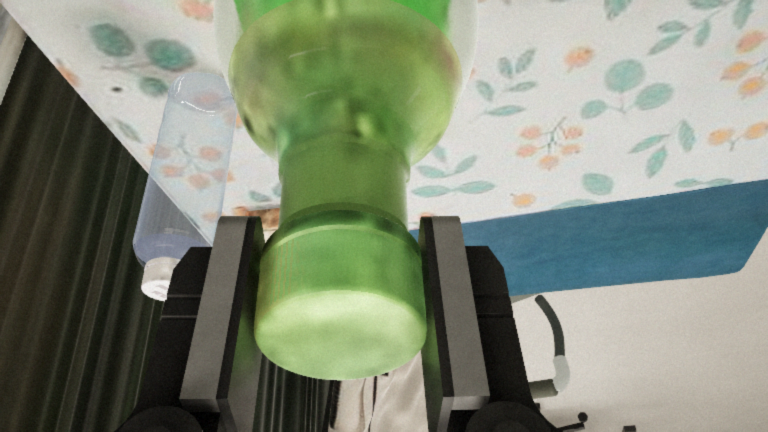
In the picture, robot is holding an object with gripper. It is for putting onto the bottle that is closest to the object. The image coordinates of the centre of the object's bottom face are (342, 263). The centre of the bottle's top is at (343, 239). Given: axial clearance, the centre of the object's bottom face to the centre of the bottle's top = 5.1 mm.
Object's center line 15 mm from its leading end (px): (341, 332)
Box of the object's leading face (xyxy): [260, 209, 422, 308]
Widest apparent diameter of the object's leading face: 162 px
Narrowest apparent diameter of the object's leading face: 99 px
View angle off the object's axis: 52°
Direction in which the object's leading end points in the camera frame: [-0.03, -0.74, 0.67]
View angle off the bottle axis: 59°
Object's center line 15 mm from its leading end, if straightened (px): (340, 338)
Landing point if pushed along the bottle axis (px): (342, 240)
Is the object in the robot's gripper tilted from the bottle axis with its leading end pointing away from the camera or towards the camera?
Away
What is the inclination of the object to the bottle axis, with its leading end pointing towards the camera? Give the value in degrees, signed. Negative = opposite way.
-9
